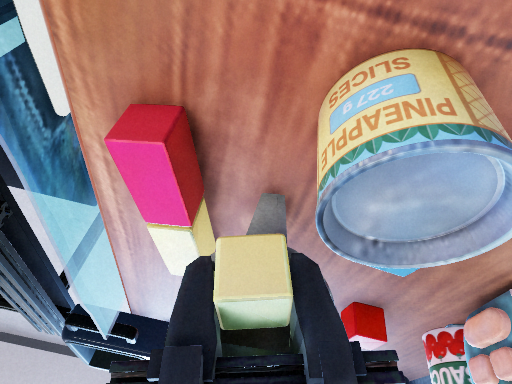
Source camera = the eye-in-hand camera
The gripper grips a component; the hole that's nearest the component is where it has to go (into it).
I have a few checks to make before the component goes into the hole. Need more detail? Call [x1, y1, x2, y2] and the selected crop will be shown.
[160, 184, 360, 384]
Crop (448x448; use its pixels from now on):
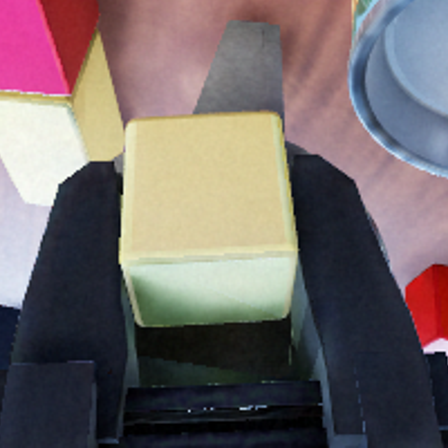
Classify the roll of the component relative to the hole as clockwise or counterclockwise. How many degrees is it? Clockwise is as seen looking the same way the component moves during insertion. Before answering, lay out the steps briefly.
Across its leading end, its midline runs from [138, 256] to [280, 249]
Matched to the hole, that would run from [140, 243] to [280, 263]
So it's rolled about 12° counterclockwise
=> 12 deg counterclockwise
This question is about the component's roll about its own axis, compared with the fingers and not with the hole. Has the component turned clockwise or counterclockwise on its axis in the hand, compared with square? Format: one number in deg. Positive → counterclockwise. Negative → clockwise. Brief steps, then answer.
Across its leading end, its midline runs from [138, 256] to [280, 249]
Square in the fingers, that would run from [138, 256] to [280, 250]
So it's rolled about 1° counterclockwise
=> 1
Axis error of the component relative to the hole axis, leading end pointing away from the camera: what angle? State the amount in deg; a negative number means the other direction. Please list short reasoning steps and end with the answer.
Leading end at [209, 253]
20 mm back along its center line: [206, 204]
If it were straight, that would be at [205, 207]
The difference has a component of 2.5 px away from the camera
At about 4.96 px/mm, that's 2.5 / 4.96 = 0.5 mm
Its back end leans asin(0.5 / 20) = 1° that way, so its leading end points towards the camera
=> -1
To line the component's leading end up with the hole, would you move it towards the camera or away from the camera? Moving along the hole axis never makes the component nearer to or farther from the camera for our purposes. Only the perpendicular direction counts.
Towards
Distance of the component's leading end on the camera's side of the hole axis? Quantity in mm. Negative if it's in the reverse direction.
-4.6
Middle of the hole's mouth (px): [211, 276]
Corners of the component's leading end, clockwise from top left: [141, 193], [273, 186], [289, 321], [136, 330]
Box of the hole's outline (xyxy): [108, 191, 302, 379]
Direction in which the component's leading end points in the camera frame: [0.02, 0.69, 0.72]
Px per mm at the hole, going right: 4.9
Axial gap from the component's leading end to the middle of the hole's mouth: 0.8 mm
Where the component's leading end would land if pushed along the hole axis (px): [209, 254]
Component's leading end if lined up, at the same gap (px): [211, 274]
